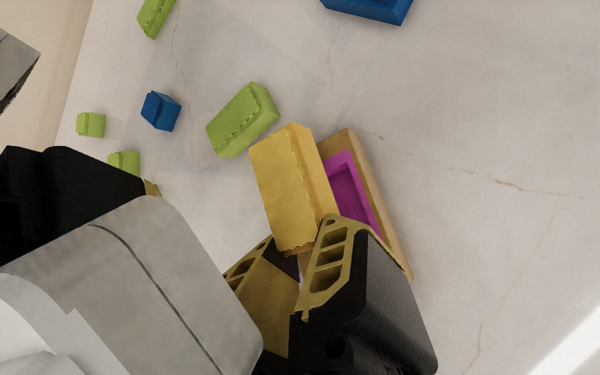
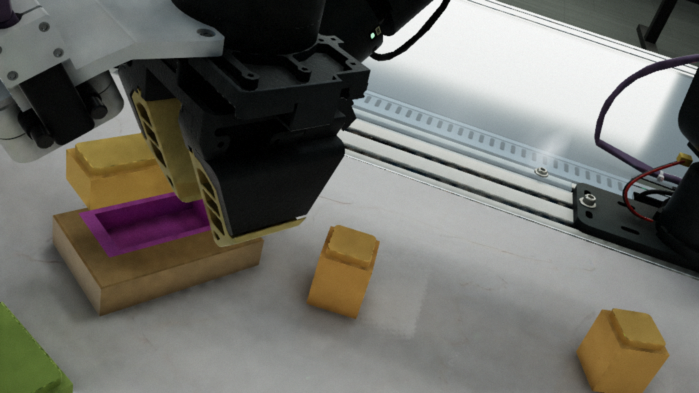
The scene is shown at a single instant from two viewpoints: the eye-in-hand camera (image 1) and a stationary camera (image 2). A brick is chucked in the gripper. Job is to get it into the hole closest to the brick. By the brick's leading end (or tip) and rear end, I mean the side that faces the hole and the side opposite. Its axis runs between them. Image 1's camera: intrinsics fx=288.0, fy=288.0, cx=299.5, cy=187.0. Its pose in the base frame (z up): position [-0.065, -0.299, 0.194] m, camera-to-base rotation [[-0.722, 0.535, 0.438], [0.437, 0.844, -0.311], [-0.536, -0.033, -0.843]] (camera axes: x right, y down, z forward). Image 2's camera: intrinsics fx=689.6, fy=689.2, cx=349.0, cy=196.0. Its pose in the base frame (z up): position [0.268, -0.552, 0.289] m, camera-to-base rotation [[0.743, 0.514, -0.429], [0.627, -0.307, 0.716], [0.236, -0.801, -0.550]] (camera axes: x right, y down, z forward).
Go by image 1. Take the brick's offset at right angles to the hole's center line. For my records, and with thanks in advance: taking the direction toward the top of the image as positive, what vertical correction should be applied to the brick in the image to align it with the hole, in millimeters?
-18 mm
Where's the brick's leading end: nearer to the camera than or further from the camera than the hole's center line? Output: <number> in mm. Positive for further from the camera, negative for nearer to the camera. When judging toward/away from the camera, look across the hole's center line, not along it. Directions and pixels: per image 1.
+7
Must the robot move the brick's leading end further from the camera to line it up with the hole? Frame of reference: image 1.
no
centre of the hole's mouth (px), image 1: (341, 219)
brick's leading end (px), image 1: (304, 191)
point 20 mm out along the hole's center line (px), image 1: (326, 221)
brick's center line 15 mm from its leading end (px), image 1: (290, 190)
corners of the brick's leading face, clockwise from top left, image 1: (268, 152), (310, 129), (348, 236), (299, 252)
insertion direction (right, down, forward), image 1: [0.54, 0.03, 0.84]
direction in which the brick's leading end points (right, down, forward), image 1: [0.52, 0.04, 0.86]
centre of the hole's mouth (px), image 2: (160, 218)
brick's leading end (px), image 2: (133, 182)
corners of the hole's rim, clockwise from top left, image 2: (94, 214), (194, 191), (222, 222), (119, 249)
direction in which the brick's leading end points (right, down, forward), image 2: [-0.23, 0.81, 0.53]
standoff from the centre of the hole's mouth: 32 mm
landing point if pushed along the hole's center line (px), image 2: (130, 226)
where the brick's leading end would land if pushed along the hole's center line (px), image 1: (329, 192)
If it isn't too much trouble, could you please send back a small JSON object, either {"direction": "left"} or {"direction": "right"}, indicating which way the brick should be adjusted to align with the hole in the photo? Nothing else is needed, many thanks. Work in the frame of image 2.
{"direction": "right"}
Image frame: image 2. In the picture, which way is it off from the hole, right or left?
left
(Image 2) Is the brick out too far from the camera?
No
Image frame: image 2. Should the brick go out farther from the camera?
Yes
